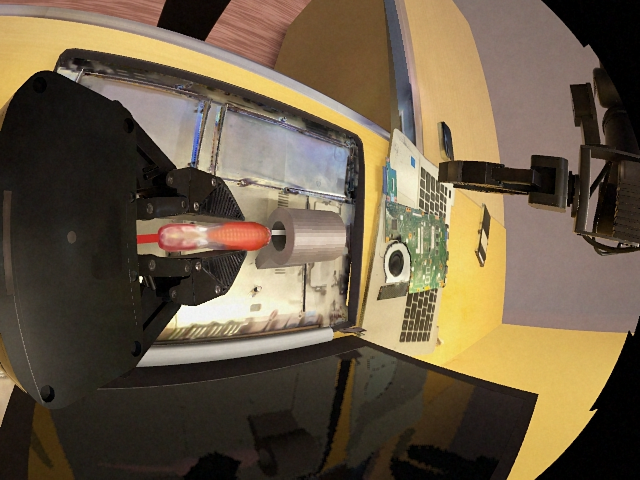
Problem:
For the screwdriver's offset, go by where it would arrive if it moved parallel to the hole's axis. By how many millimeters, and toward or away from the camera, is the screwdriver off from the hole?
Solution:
8.0 mm away from the camera.

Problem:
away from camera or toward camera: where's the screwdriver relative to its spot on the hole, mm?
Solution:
away from camera, 8.0 mm
